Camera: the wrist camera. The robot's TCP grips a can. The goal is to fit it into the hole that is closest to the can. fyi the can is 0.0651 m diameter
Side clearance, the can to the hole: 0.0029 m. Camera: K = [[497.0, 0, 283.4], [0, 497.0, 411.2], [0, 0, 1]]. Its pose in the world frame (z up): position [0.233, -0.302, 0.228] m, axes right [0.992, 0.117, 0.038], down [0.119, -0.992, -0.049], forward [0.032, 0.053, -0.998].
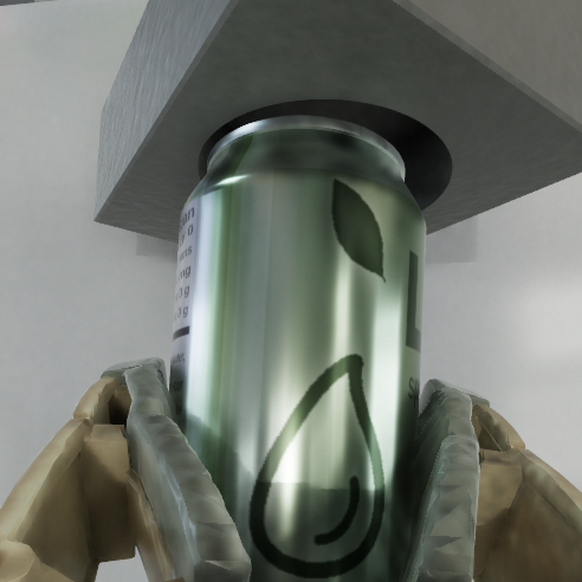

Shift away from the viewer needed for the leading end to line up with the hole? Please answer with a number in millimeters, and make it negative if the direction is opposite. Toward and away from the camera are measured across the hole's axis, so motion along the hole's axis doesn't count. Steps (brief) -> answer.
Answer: Leading end at (305, 176), hole at (322, 182)
Gap along the axis ≈ 2.1 mm
Pushed straight in, it lands at (305, 169)
Its miss has a component of 13.4 px toward the viewer
Scale that way ≈ 1.87 px/mm
Offset = 13.4 / 1.87 = 7.2 mm
Final answer: 7.2

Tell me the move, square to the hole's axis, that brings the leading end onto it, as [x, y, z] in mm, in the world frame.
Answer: [5.4, 0.4, -6.8]

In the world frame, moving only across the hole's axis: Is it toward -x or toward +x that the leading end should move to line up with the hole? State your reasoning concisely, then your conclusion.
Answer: Move to the right ≈ 4.9 mm, along [0.99, 0.07, 0.07]
Move away from the viewer ≈ 7.2 mm, along [0.07, 0.00, -1.00]
x: 4.9 × 0.99 + 7.2 × 0.07 = 5.4 mm
Final answer: +x

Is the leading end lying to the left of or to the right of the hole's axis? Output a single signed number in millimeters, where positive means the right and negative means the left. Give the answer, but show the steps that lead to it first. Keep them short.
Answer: Leading end at (305, 176), hole at (322, 182)
Gap along the axis ≈ 2.1 mm
Pushed straight in, it lands at (305, 169)
Its miss has a component of 17.5 px to the left
Scale that way ≈ 3.56 px/mm
Offset = 17.5 / 3.56 = 4.9 mm
Final answer: -4.9

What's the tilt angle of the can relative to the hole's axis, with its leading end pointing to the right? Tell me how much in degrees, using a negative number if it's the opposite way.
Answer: 0

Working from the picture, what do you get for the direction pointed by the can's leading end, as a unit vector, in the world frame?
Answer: [-0.06, 1.00, 0.00]

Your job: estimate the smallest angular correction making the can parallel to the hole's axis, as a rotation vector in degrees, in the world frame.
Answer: [0, 0, 0]

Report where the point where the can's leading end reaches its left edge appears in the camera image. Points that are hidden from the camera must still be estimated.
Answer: (208, 173)

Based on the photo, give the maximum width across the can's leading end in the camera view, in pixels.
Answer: 198 px

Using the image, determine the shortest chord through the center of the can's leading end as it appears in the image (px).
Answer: 105 px

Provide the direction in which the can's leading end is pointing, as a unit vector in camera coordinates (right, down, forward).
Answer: [0.05, -1.00, 0.05]

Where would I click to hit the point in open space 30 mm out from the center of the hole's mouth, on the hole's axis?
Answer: (317, 285)

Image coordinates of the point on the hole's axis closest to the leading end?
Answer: (322, 190)
